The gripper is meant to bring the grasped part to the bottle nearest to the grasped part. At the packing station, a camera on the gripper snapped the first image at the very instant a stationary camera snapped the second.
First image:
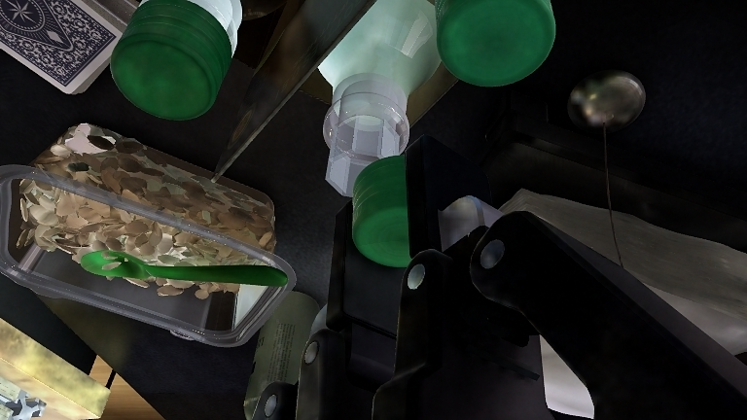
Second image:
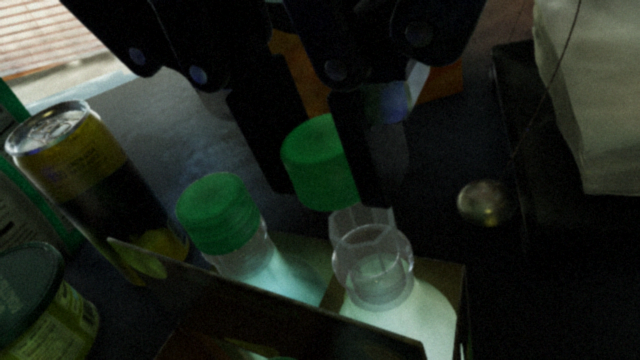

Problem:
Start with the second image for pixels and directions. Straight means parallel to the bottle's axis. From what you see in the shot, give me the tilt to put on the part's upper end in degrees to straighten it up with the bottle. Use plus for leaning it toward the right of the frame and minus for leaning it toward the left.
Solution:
2°
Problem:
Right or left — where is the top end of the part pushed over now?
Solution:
It is pushed over to the left.
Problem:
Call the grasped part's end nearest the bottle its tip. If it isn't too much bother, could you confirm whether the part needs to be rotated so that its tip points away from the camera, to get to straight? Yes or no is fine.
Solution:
Yes
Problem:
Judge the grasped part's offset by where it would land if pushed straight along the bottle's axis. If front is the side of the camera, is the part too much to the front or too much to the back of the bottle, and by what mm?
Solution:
Too much to the back, 11.2 mm.
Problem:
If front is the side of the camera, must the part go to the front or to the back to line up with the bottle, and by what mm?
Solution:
To the front, 11.2 mm.
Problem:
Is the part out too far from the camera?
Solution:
Yes
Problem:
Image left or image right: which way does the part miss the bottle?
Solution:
Image left
